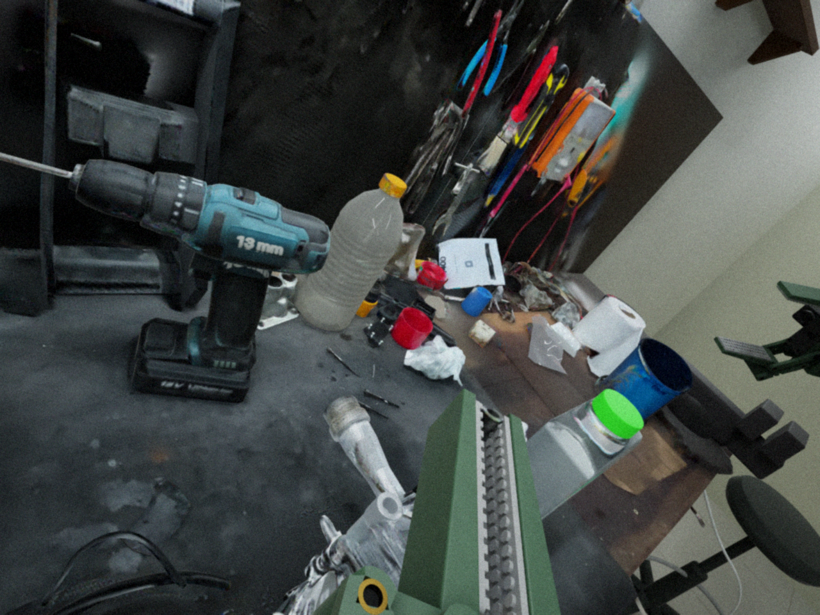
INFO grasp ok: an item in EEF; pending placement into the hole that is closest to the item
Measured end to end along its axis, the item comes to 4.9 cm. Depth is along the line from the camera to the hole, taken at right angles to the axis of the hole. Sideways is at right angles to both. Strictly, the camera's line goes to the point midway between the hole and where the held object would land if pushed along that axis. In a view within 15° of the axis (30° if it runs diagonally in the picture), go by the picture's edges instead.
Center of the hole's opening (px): (390, 505)
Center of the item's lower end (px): (417, 492)
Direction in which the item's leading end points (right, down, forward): [-0.50, 0.72, 0.47]
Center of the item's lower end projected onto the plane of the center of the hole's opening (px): (402, 509)
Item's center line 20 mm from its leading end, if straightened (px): (445, 464)
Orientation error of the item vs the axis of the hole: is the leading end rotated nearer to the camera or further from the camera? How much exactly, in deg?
Nearer, 1.7 degrees
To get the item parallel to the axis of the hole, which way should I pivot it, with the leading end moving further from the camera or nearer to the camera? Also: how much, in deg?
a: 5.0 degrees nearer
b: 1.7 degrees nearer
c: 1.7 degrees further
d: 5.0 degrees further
c
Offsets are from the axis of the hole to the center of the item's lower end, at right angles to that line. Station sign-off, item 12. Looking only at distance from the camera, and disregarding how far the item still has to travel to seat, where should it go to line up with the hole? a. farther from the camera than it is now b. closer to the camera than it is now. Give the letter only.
b
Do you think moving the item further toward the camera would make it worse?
No
